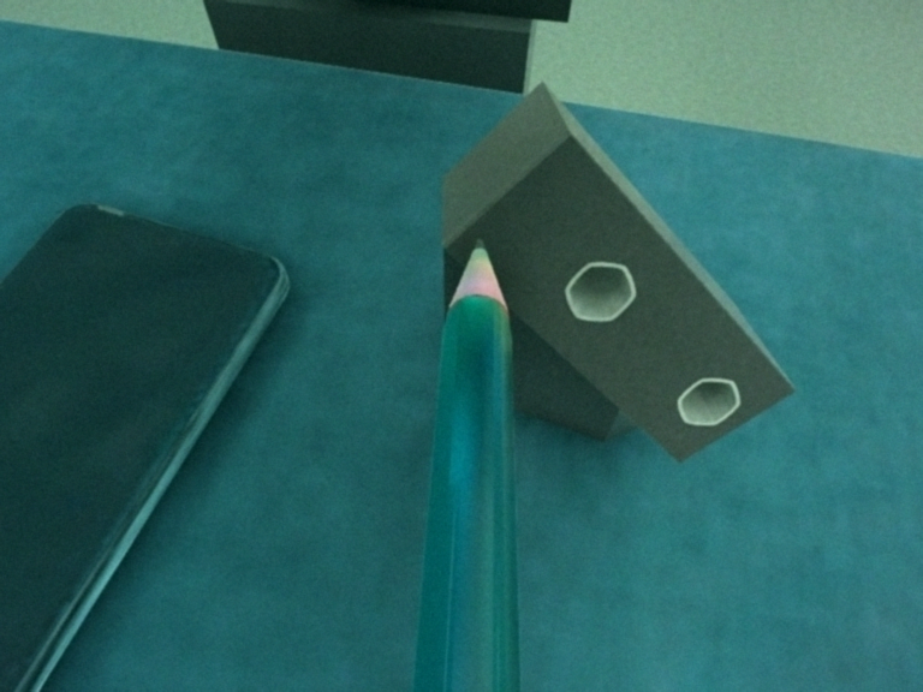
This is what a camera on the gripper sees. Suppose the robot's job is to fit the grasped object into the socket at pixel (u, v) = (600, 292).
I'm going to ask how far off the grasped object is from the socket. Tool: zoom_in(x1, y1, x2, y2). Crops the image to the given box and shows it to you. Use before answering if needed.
zoom_in(190, 0, 660, 470)
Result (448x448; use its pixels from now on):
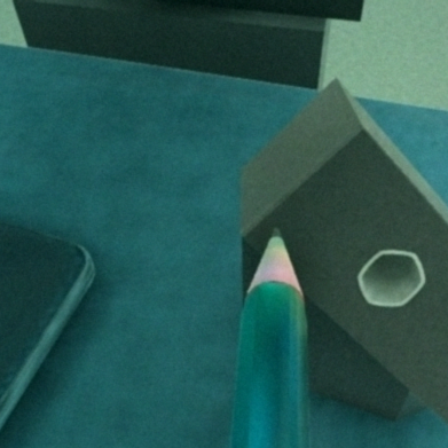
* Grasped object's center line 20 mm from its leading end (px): (273, 330)
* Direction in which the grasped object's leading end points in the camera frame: [0.04, -0.68, 0.74]

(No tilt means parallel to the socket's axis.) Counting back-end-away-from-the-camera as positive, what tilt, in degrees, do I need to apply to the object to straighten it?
-7 degrees

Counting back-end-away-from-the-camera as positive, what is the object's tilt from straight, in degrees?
7 degrees

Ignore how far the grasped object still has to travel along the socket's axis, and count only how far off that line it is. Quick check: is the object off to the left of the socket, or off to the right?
It's off to the left.

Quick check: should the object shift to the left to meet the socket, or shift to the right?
It should shift to the right.
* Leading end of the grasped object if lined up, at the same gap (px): (402, 305)
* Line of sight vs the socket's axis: 32°
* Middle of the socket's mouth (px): (391, 279)

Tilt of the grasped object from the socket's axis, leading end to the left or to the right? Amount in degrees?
6° right

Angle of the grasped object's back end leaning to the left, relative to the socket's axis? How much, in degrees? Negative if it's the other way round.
6
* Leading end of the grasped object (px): (276, 229)

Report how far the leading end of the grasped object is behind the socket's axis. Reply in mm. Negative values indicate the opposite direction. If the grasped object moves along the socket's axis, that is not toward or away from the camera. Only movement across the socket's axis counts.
-17.1
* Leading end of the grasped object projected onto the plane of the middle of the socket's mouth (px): (274, 206)
